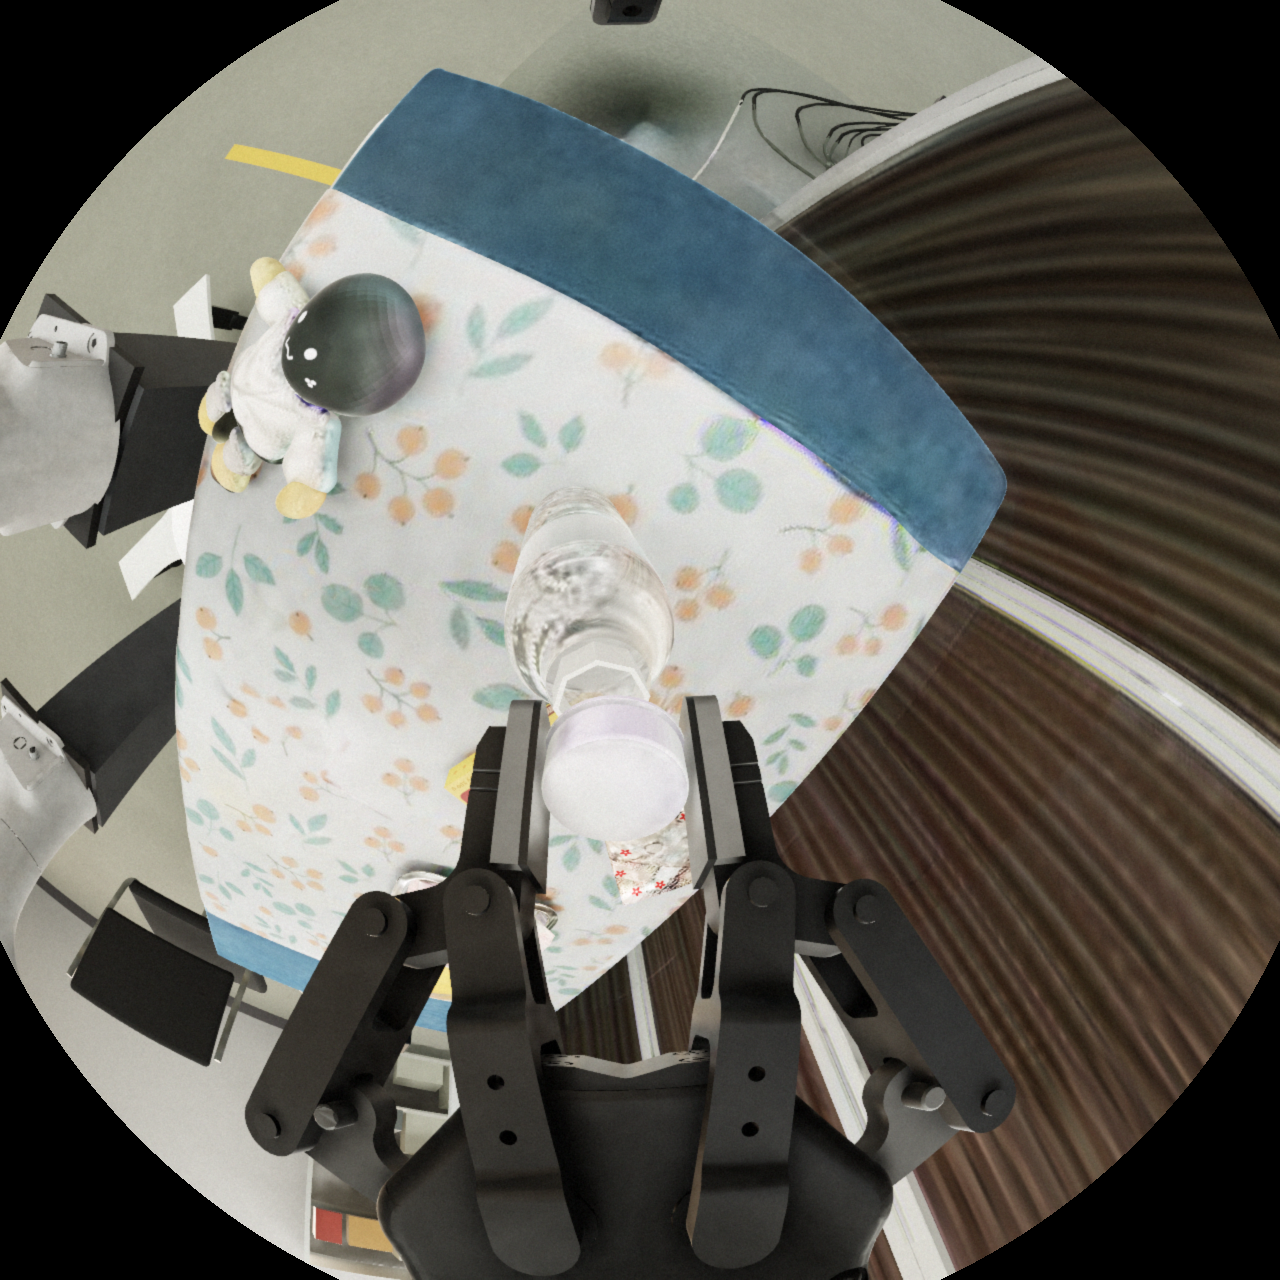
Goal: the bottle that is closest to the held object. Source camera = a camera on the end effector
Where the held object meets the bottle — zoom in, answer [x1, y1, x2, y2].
[440, 590, 730, 880]
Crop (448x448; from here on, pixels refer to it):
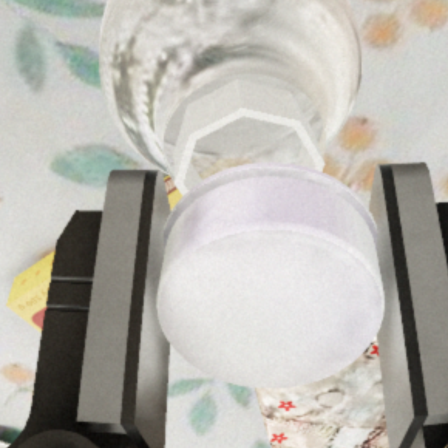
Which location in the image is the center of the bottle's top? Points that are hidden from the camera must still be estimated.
(249,174)
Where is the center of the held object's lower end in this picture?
(270,252)
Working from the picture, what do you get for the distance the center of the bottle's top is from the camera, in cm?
12.9 cm
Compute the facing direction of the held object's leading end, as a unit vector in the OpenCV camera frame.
[-0.05, -0.44, 0.90]
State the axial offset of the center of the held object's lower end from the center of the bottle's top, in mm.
23 mm
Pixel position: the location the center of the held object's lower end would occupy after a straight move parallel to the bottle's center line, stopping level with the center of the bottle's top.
(254,166)
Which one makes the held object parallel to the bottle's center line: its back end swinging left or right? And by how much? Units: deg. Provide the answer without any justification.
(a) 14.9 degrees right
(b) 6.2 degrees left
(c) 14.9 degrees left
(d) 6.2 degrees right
d
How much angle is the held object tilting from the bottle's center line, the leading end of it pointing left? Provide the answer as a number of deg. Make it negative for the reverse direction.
-6.2
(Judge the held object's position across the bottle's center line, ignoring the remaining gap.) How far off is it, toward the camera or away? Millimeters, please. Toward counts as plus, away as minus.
+1 mm
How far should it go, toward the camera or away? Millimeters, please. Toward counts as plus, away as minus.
-1 mm
